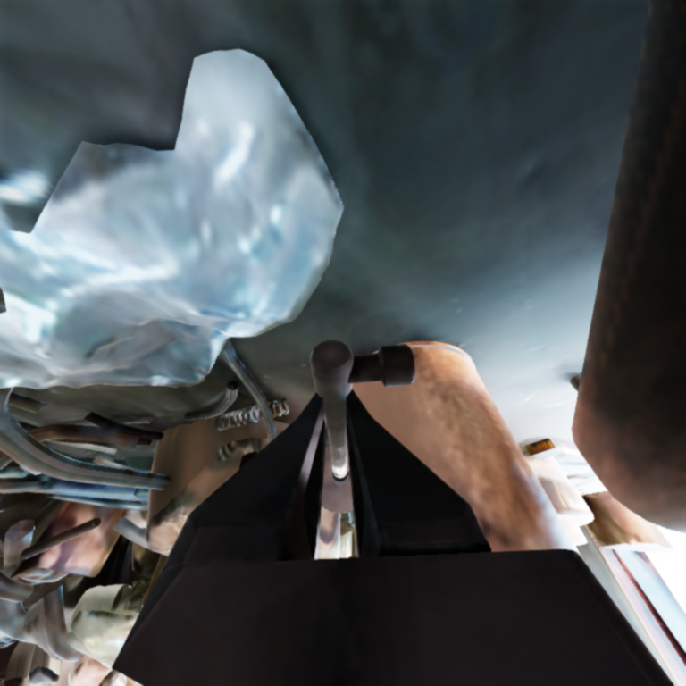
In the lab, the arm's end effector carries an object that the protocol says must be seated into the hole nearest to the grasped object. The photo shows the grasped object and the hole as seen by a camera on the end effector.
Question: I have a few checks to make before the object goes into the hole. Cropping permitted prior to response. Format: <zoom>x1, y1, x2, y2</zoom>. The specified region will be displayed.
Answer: <zoom>300, 420, 400, 520</zoom>
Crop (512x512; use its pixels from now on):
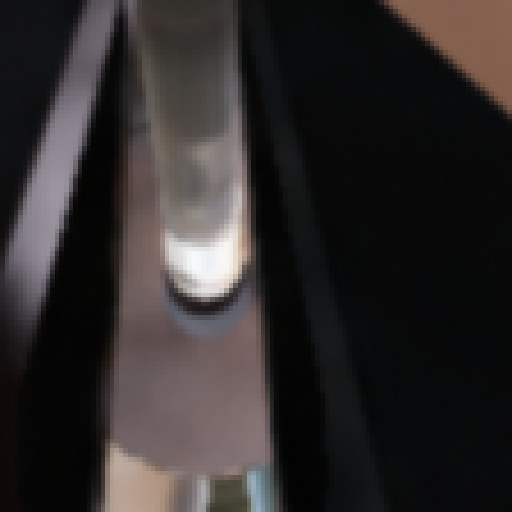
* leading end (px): (205, 256)
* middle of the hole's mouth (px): (207, 283)
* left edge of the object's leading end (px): (166, 256)
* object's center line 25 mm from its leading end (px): (201, 212)
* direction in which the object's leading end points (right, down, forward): [0.01, 0.69, 0.73]
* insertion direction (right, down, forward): [-0.03, 0.41, 0.91]
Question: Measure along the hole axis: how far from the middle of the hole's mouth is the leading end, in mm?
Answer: Hard to tell from nearly end-on: roughly 26 to 52 mm. A look from the side would settle it.
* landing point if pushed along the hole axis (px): (201, 240)
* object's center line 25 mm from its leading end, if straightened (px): (209, 273)
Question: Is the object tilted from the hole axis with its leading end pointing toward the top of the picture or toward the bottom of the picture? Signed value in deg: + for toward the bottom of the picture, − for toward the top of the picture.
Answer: 19
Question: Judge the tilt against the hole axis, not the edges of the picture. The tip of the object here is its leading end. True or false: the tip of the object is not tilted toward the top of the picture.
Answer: True
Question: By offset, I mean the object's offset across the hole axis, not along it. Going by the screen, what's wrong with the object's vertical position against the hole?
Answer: It's high
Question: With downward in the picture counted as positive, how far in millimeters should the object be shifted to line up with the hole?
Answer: +7.1 mm
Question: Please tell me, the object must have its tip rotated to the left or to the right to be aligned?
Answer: To the left.
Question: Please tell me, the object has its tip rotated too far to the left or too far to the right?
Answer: Too far to the right.
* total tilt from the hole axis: 19°
